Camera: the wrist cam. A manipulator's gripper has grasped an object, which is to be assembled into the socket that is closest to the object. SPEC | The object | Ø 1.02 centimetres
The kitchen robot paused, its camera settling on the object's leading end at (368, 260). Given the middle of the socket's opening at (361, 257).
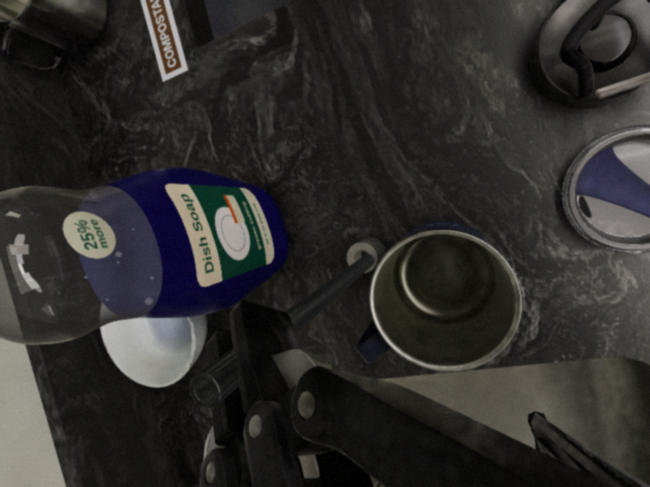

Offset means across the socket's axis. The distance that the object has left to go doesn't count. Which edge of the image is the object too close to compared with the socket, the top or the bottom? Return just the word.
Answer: bottom
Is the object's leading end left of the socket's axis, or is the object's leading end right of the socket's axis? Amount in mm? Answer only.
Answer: Right, 5.9 mm
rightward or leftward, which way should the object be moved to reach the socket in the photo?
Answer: leftward
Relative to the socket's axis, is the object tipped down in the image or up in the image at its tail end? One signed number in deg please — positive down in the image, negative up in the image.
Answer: 1
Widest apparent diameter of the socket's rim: 16 px
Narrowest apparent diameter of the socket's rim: 16 px
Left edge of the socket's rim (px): (353, 257)
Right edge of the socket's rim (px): (369, 258)
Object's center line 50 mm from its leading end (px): (352, 272)
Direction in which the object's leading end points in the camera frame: [0.32, -0.13, 0.94]
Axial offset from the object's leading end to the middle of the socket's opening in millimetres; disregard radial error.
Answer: Unclear from this far: about 0 to 25 mm. A closer look would settle it.
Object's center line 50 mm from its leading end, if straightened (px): (353, 272)
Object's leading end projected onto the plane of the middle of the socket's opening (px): (368, 260)
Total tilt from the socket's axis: 1 degree
